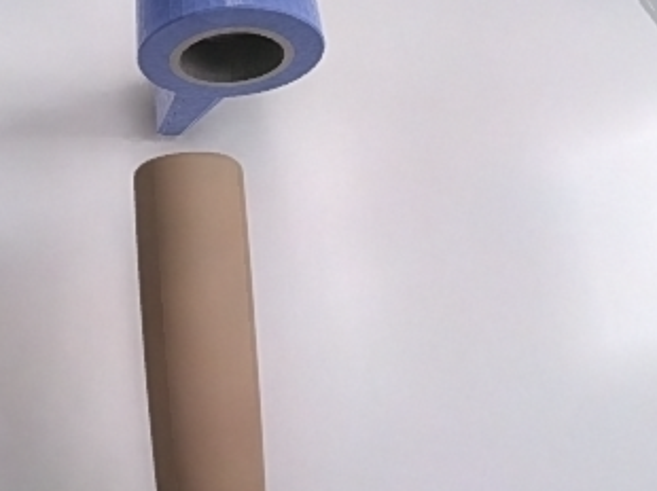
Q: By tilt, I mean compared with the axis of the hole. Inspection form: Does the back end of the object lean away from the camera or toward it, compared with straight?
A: The back end leans 2° away from the camera.
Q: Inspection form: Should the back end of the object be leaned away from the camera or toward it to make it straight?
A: The back end should be leaned 2° toward the camera.
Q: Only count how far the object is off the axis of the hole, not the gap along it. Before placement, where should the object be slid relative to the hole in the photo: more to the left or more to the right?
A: It should be slid more to the right.
